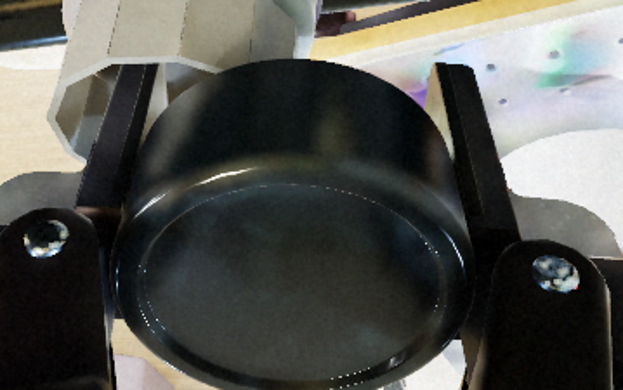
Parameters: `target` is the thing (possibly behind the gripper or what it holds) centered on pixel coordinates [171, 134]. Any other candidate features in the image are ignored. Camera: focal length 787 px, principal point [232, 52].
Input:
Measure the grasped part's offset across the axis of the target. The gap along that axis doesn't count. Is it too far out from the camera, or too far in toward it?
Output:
Too far in toward the camera, 4.0 mm.

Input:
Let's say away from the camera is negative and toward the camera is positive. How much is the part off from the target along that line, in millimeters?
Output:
+4.0 mm

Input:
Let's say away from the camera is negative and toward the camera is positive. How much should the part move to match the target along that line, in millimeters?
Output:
-4.0 mm

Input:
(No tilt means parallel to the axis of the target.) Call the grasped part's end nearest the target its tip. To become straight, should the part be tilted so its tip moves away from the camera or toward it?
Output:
It should be tilted so its tip moves toward the camera.

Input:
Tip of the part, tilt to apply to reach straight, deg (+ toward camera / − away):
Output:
18°

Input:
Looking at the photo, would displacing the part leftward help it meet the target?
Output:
Yes

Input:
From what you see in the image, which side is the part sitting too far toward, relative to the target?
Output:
The right

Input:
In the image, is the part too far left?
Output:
No
